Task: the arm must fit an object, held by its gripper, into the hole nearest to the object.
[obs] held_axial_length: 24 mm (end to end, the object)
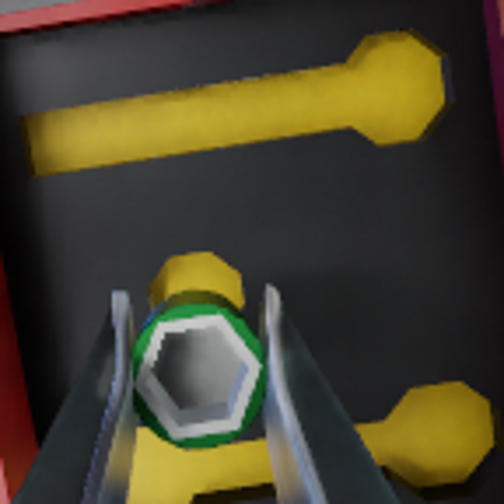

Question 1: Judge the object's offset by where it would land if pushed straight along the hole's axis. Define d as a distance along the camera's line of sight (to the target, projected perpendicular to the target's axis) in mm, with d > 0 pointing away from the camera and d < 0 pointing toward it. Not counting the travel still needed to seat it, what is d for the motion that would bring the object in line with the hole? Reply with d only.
4

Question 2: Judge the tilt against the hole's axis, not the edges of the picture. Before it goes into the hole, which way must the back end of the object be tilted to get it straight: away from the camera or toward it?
The back end must be tilted 13° away from the camera.

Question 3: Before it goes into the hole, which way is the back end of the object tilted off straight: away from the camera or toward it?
The back end is tilted 13° toward the camera.
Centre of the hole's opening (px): [196, 299]
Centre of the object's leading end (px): [196, 346]
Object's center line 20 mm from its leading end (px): [197, 369]
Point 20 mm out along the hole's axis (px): [196, 329]
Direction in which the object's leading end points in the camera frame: [0.00, 0.14, 0.99]

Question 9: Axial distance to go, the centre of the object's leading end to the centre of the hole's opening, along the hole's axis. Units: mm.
Can't tell exactly at this size: about 30 to 47 mm. A closer look would help.
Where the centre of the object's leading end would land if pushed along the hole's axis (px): [196, 285]
